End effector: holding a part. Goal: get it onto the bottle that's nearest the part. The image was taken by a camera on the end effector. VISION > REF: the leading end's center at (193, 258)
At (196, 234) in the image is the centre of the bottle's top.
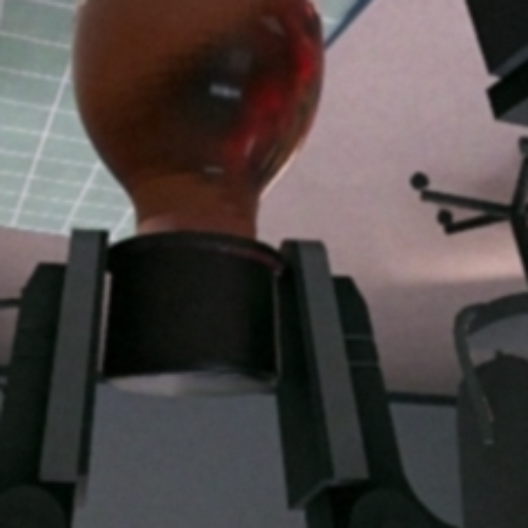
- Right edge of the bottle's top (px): (257, 235)
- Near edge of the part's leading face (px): (193, 229)
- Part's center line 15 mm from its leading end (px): (191, 347)
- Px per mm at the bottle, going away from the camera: 1.6
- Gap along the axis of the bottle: 9.7 mm
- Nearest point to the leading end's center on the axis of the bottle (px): (195, 282)

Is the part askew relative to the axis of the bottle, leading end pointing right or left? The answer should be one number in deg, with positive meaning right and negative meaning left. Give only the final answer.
1

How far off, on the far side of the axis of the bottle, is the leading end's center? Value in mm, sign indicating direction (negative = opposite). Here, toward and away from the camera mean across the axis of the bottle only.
-15.0

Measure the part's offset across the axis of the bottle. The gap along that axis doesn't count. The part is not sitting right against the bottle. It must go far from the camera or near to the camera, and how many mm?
Far from the camera, by 15.0 mm.

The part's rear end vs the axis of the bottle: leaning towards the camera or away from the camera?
Away
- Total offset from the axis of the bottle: 15.0 mm
